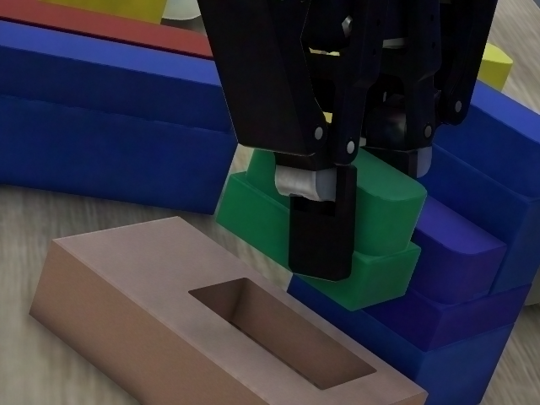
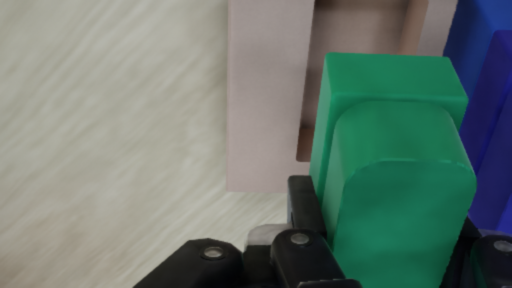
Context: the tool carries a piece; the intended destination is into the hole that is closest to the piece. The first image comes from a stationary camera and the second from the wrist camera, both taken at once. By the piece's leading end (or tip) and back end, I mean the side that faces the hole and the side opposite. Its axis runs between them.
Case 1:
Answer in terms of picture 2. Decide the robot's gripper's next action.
It's lined up and straight, so slide it straight in.
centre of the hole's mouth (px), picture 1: (281, 331)
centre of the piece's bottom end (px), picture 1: (308, 258)
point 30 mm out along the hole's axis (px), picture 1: (310, 256)
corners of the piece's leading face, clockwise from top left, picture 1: (212, 220), (271, 208), (405, 295), (350, 312)
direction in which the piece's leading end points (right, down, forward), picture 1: [-0.29, 0.87, 0.39]
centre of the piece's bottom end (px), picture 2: (367, 149)
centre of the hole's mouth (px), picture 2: (355, 89)
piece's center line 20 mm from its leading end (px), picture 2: (378, 200)
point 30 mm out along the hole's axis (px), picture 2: (369, 150)
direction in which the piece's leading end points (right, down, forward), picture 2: [0.01, -0.64, 0.77]
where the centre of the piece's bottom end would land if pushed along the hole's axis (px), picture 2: (354, 89)
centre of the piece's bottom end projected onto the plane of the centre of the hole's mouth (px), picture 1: (281, 331)
